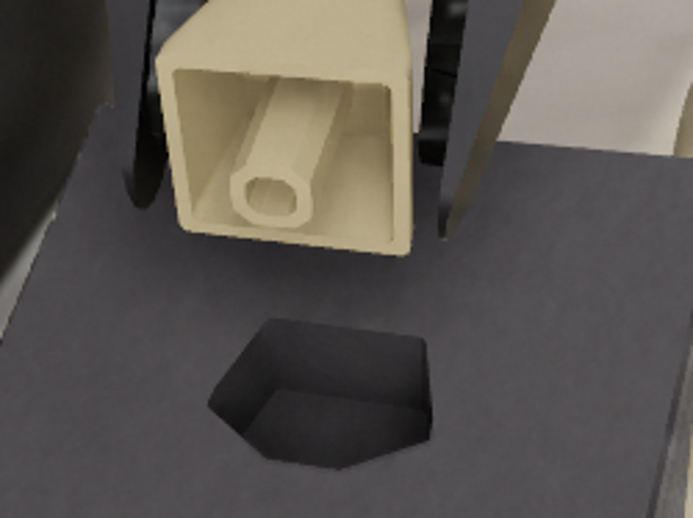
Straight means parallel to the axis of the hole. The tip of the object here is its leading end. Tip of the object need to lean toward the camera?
No

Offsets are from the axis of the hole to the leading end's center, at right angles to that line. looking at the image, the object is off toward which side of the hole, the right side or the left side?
the left side

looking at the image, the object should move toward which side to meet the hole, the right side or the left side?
the right side

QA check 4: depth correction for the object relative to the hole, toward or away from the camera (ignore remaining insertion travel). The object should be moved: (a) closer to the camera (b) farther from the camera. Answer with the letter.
a

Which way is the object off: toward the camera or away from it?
Away from the camera, 0.8 mm.

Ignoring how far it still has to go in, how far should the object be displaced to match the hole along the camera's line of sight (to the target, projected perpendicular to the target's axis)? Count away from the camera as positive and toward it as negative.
-0.8 mm
